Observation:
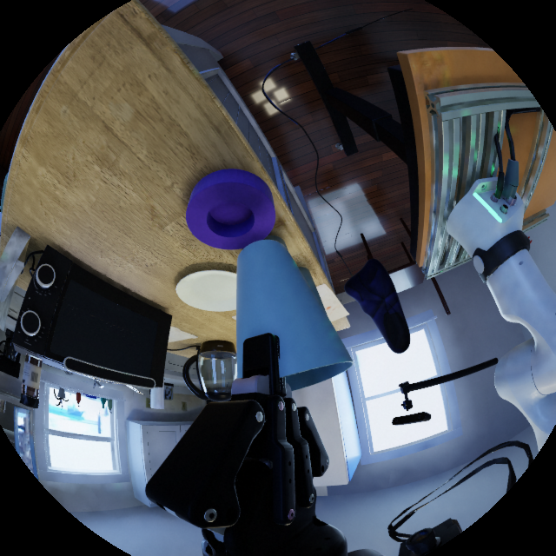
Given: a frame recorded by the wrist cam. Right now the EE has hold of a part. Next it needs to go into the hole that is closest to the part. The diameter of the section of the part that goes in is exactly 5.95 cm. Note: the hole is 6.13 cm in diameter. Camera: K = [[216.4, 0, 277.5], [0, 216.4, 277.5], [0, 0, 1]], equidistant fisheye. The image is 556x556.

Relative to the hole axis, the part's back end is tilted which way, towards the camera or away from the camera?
Towards

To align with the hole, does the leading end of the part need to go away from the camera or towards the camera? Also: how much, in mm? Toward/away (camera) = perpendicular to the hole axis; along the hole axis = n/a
10.9 mm away

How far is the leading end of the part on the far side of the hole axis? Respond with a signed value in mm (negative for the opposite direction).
-10.9

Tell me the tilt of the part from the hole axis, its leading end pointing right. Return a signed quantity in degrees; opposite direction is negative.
-7

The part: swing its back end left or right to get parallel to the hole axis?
Left
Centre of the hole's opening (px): [230, 220]
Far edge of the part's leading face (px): [261, 273]
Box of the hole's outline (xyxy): [206, 201, 254, 237]
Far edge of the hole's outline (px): [231, 237]
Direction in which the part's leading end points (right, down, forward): [-0.24, -0.77, 0.59]
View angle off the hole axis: 42 degrees
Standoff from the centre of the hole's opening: 70.1 mm
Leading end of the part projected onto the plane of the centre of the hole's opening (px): [258, 213]
